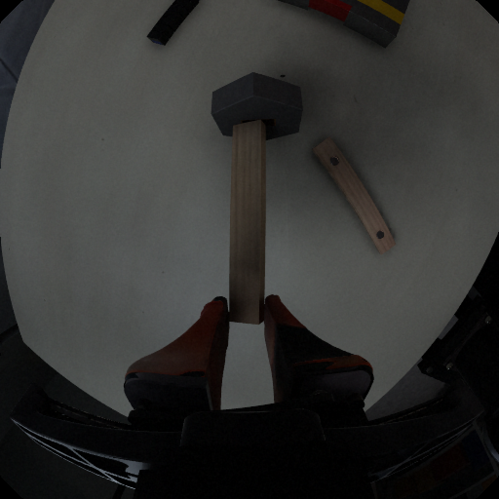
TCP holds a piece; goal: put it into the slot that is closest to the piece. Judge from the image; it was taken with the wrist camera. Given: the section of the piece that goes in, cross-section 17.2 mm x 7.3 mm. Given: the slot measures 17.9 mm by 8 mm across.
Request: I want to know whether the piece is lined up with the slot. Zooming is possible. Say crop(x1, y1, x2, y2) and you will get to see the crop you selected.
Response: crop(180, 90, 330, 240)
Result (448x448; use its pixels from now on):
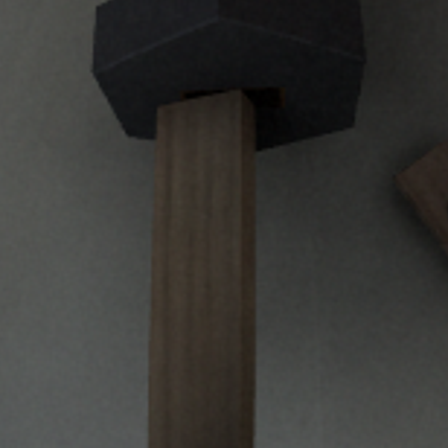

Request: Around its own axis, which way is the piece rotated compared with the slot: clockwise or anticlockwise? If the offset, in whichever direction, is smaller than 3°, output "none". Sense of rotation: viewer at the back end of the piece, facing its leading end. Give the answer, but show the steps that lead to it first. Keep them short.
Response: Across its leading end, its midline runs from (165, 114) to (247, 96)
Matched to the slot, that would run from (160, 107) to (251, 103)
So it's rolled about 18° anticlockwise
Answer: Anticlockwise

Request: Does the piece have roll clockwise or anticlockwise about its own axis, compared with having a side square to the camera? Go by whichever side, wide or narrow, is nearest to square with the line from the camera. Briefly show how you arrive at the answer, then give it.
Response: Across its leading end, its midline runs from (165, 114) to (247, 96)
Square to the camera, that would run from (160, 105) to (251, 106)
So it's rolled about 25° anticlockwise
Answer: Anticlockwise

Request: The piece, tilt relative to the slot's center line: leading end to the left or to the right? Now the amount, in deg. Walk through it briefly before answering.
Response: Leading end at (205, 105)
50 mm back along its center line: (202, 361)
If it were straight, that would be at (206, 362)
The difference has a component of 3.4 px to the left
At about 5.78 px/mm, that's 3.4 / 5.78 = 0.6 mm
Its back end leans asin(0.6 / 50) = 1° that way, so its leading end points to the right
Answer: 1° right
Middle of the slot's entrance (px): (233, 99)
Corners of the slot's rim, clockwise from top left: (183, 92), (280, 87), (281, 107), (189, 111)
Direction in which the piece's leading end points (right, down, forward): [0.01, -1.00, -0.01]
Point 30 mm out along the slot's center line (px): (235, 245)
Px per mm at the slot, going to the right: 5.3
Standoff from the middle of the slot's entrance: 1.3 mm
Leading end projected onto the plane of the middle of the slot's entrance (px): (205, 99)
